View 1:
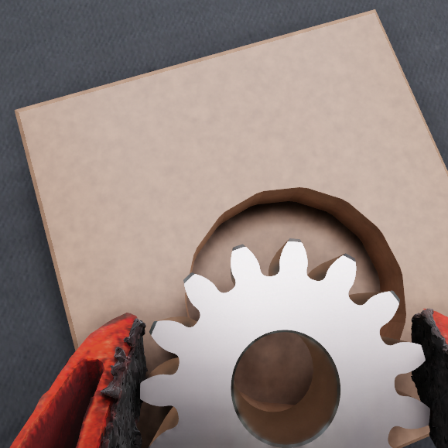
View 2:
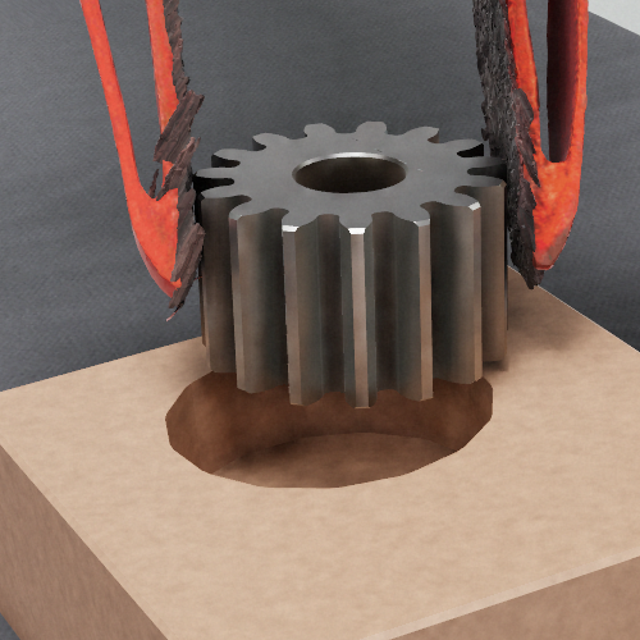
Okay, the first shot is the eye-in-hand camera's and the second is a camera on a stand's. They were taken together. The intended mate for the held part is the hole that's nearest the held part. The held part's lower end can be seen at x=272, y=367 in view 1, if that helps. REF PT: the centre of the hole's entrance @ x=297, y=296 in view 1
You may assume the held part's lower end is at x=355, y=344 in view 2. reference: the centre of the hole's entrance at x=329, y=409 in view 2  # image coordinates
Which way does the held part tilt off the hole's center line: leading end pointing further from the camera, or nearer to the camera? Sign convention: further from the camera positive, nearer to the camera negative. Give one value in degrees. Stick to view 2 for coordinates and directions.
-1
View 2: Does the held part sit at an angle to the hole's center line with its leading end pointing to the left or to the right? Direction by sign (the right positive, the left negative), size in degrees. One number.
-3
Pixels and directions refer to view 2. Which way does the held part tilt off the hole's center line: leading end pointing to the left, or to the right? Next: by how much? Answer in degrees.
left, 3°
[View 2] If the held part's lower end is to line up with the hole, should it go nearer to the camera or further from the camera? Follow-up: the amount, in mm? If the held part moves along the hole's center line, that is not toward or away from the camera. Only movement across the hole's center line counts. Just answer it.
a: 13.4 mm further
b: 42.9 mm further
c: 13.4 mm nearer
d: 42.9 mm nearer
c
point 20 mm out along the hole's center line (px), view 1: x=317, y=292
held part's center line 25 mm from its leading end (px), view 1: x=285, y=387
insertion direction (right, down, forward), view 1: [-0.08, 0.28, 0.96]
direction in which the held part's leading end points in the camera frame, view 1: [-0.02, 0.26, 0.96]
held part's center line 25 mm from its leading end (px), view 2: x=350, y=174
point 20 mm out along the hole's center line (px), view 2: x=316, y=273
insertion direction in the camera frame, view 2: [0.08, 0.90, 0.43]
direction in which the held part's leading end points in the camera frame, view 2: [0.03, 0.91, 0.41]
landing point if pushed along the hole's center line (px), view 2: x=357, y=363
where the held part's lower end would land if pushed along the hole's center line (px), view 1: x=270, y=366
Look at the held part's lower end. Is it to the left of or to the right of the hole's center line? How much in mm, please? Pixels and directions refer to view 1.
left, 5.5 mm
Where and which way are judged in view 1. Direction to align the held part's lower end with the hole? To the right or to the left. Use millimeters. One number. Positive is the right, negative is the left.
5.5
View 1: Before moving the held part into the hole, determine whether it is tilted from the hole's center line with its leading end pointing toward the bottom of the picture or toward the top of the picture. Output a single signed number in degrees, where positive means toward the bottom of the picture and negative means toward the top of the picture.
-1
